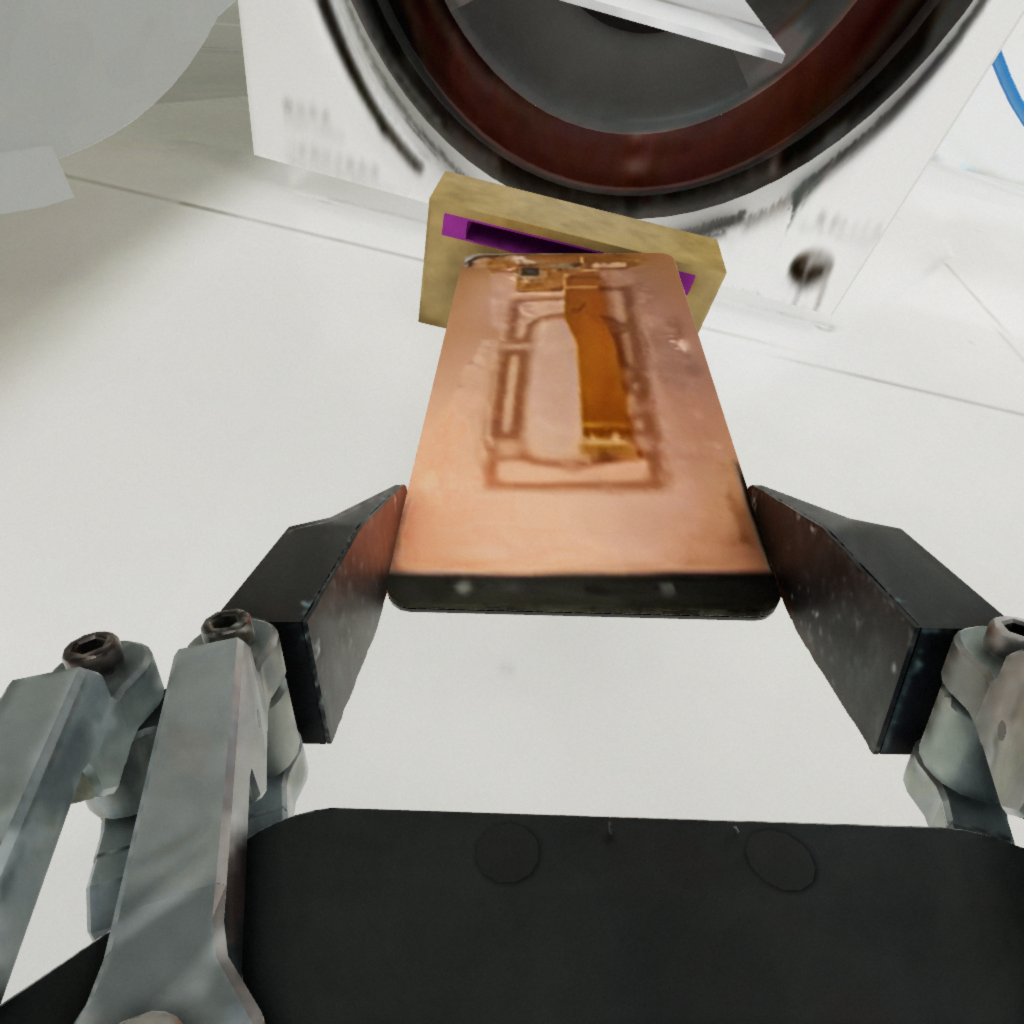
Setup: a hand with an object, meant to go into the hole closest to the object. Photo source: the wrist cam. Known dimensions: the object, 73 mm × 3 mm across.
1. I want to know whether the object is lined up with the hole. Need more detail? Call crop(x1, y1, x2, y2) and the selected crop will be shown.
crop(310, 120, 930, 740)
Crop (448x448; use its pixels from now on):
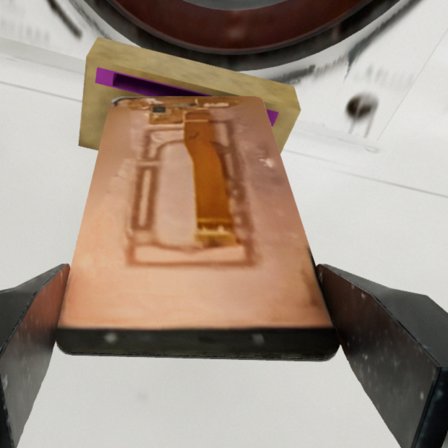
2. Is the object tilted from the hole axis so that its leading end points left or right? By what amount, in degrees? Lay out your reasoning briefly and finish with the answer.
Leading end at (185, 99)
50 mm back along its center line: (187, 151)
If it were straight, that would be at (179, 151)
The difference has a component of 8.2 px right
At about 2.45 px/mm, that's 8.2 / 2.45 = 3.3 mm
Its rear end leans asin(3.3 / 50) = 4° that way, so its leading end points left
Answer: Left, 4°
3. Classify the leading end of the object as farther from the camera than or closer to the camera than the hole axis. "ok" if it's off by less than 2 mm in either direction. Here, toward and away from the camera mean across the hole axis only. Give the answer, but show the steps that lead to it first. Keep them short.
Leading end at (185, 99), hole at (187, 97)
Gap along the axis ≈ 7.9 mm
Pushed straight in, it lands at (186, 92)
Its miss has a component of 5.2 px closer to the camera
Scale that way ≈ 2.0 px/mm
Offset = 5.2 / 2.0 = 2.6 mm
Answer: Closer
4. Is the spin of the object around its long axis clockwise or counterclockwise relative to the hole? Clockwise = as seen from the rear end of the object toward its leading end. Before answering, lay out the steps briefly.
Across its leading end, its midline runs from (115, 99) to (256, 98)
Matched to the hole, that would run from (116, 83) to (252, 113)
So it's rolled about 12° counterclockwise
Answer: Counterclockwise
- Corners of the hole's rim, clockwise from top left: (113, 72), (262, 109), (257, 121), (112, 85)
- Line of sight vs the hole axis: 23°
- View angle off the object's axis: 23°
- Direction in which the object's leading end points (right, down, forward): [0.05, -0.72, 0.69]
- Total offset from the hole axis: 2.7 mm
